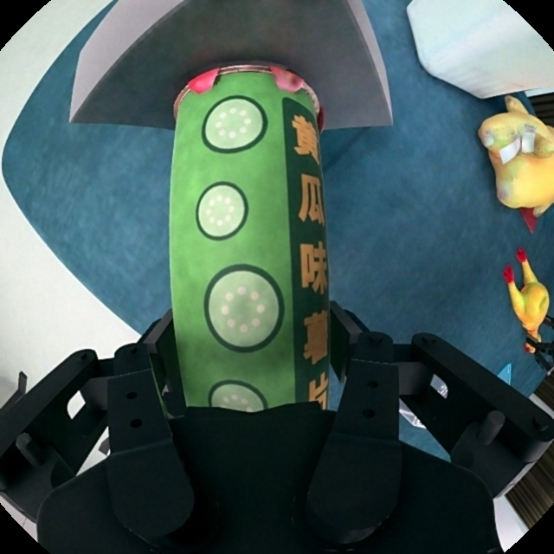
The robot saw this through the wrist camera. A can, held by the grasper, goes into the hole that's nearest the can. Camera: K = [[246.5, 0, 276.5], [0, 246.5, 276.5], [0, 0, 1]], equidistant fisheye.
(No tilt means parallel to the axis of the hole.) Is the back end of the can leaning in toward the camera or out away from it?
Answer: toward
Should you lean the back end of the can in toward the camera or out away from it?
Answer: away
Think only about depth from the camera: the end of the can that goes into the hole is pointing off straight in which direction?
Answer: Away from the camera
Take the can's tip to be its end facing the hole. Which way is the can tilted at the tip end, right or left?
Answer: Right
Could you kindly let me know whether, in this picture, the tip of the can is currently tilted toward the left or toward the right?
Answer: The tip is tilted toward the right.
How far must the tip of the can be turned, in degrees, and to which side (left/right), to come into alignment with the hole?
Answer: 2 degrees, left
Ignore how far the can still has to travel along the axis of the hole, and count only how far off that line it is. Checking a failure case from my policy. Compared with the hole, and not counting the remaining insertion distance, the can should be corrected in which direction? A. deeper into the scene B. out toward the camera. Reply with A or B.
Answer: A
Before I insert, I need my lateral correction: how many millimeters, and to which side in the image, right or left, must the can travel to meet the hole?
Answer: 3.9 mm, left
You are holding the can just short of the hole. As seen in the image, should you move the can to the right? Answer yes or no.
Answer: No
